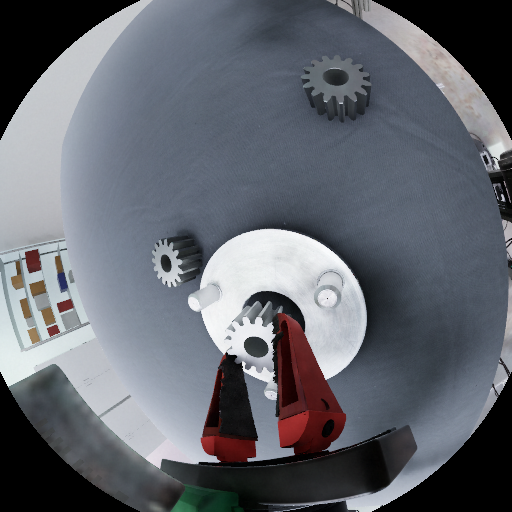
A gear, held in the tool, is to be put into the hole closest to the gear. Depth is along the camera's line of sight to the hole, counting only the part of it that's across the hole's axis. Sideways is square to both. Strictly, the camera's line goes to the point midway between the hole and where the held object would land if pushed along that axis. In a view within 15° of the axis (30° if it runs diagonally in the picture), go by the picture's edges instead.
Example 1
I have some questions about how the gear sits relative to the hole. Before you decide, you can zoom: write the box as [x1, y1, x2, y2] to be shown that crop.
[220, 250, 330, 360]
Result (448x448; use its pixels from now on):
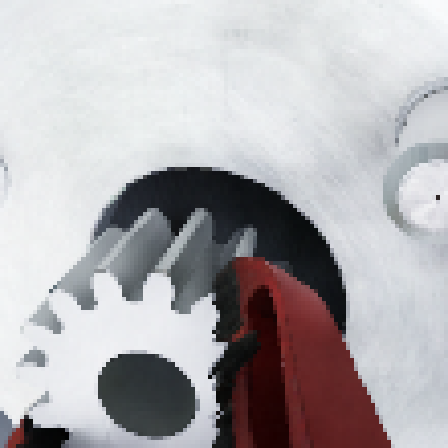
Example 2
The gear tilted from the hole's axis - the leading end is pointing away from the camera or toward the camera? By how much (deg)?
away, 7.7°
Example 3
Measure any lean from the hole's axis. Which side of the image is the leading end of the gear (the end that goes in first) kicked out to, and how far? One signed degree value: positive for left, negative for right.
4.7°
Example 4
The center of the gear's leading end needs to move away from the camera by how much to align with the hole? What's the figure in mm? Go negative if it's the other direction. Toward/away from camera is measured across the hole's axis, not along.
0
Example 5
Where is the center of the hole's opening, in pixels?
(209, 296)
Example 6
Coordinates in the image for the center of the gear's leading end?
(189, 319)
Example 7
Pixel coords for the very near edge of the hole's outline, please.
(282, 197)
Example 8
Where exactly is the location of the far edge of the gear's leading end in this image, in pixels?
(131, 395)
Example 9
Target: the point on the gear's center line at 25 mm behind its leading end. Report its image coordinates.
(146, 395)
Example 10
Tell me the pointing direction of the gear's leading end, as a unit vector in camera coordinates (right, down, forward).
[0.29, -0.12, 0.95]
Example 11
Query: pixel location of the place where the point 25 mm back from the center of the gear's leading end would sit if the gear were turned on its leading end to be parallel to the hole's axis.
(124, 400)
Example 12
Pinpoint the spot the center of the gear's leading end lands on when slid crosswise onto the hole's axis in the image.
(190, 321)
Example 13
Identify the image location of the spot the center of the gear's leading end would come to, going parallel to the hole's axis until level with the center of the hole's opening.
(207, 294)
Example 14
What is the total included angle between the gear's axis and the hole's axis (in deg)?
9.0°
